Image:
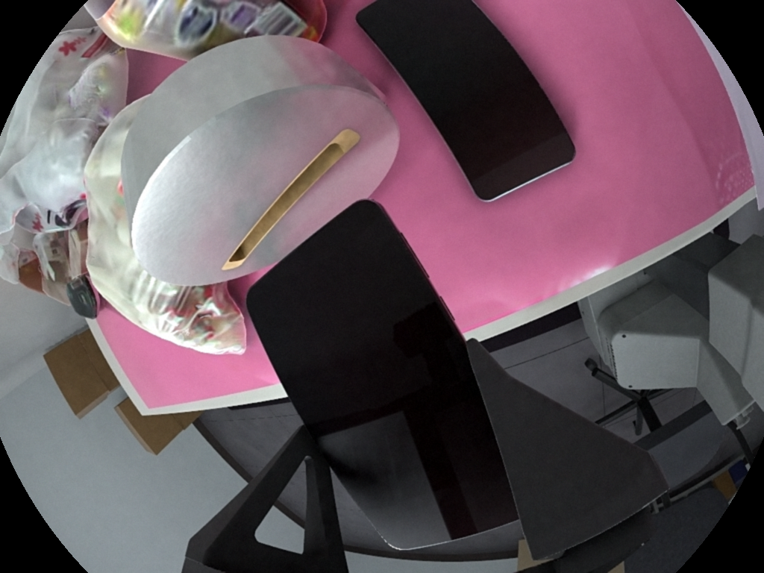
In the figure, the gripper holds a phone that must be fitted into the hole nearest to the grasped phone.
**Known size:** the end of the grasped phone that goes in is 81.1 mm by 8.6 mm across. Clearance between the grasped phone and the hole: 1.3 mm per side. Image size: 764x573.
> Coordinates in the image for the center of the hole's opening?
(277, 210)
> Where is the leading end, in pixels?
(300, 247)
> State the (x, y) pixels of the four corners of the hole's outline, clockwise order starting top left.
(333, 141), (348, 148), (243, 260), (227, 262)
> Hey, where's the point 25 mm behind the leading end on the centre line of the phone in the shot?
(324, 296)
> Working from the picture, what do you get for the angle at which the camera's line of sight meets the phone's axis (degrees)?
65 degrees
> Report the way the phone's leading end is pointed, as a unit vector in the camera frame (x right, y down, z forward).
[-0.49, -0.85, 0.18]
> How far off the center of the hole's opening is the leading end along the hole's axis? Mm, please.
20 mm
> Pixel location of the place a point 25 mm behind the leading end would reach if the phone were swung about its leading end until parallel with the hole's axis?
(328, 295)
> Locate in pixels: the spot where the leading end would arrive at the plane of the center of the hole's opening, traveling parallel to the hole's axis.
(281, 211)
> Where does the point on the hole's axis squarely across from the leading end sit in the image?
(297, 246)
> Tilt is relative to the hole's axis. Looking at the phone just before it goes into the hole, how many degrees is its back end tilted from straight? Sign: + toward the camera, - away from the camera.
+6°
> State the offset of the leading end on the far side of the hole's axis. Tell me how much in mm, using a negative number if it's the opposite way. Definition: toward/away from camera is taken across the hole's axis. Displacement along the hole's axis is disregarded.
3
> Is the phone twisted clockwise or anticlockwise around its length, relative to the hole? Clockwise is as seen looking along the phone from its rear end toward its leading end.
Clockwise
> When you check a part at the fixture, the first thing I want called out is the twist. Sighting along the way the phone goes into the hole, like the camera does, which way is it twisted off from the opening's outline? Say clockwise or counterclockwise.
clockwise
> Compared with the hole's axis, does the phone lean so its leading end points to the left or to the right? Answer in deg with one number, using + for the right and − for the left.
3
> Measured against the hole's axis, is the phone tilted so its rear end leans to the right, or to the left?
Left
